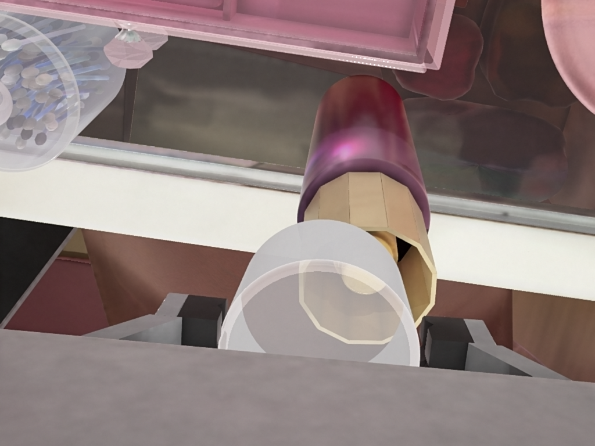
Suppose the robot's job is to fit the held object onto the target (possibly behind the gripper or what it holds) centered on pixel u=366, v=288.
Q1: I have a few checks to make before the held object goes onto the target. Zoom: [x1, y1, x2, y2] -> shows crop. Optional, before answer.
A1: [200, 80, 560, 440]
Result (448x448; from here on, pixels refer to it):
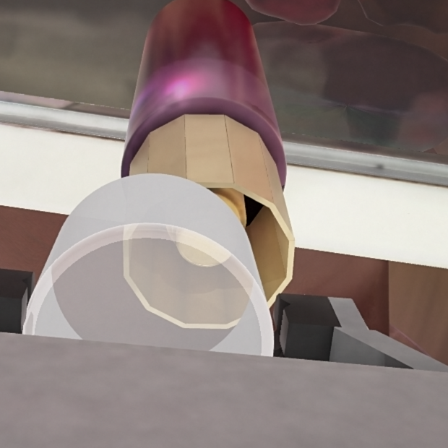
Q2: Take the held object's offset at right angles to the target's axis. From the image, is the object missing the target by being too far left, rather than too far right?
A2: Yes
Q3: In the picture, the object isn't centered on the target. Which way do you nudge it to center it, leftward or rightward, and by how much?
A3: Rightward, 13.5 mm
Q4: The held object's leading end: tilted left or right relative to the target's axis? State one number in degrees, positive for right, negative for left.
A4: -1
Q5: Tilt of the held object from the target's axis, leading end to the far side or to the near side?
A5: far side
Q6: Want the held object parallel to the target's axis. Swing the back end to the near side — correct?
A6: no
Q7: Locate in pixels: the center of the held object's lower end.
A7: [152, 272]
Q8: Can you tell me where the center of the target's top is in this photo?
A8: [207, 258]
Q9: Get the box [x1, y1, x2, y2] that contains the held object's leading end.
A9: [51, 173, 253, 366]
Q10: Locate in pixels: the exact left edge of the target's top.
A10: [120, 259]
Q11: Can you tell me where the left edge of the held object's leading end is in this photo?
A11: [51, 273]
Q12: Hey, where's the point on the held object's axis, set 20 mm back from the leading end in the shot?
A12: [151, 300]
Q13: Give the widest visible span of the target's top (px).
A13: 173
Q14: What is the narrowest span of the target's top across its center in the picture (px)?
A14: 148
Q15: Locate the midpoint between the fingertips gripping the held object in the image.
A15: [152, 312]
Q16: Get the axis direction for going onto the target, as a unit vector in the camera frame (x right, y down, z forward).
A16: [0.05, -0.44, 0.90]
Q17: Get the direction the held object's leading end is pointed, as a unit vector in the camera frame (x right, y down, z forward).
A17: [0.04, -0.21, 0.98]
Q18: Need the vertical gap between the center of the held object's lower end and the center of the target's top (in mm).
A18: 6.7
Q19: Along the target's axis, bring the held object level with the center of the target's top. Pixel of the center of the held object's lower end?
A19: [152, 257]
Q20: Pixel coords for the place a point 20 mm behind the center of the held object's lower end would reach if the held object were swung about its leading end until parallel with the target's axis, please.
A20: [150, 320]
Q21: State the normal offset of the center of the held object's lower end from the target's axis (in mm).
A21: 13.5
